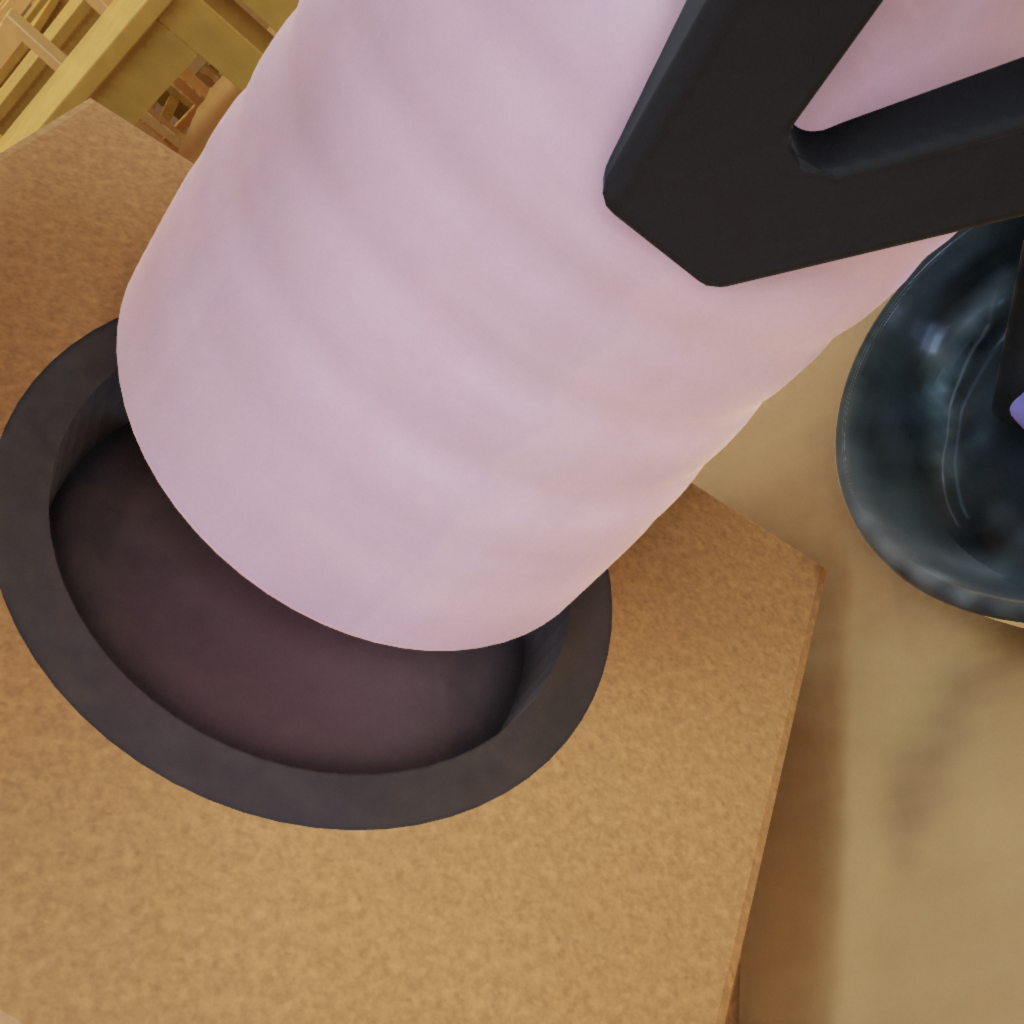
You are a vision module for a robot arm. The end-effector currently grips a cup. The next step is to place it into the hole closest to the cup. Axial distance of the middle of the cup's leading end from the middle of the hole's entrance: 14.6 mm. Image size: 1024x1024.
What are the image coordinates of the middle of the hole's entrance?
(333, 523)
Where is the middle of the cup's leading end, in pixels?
(386, 408)
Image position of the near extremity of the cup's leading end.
(280, 607)
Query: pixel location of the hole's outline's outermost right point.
(564, 641)
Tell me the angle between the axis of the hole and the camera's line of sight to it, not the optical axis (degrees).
39
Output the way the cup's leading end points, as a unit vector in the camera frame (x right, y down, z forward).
[-0.52, 0.49, 0.70]
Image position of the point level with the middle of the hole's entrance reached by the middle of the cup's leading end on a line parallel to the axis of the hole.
(355, 467)
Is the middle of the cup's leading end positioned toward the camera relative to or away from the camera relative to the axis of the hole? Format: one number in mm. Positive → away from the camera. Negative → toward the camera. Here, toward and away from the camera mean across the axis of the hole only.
11.9
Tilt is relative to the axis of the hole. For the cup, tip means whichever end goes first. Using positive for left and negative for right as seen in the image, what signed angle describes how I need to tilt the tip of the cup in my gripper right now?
-8°
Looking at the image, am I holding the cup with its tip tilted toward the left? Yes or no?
Yes
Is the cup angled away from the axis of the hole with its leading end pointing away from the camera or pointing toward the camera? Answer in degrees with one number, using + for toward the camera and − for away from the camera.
-1
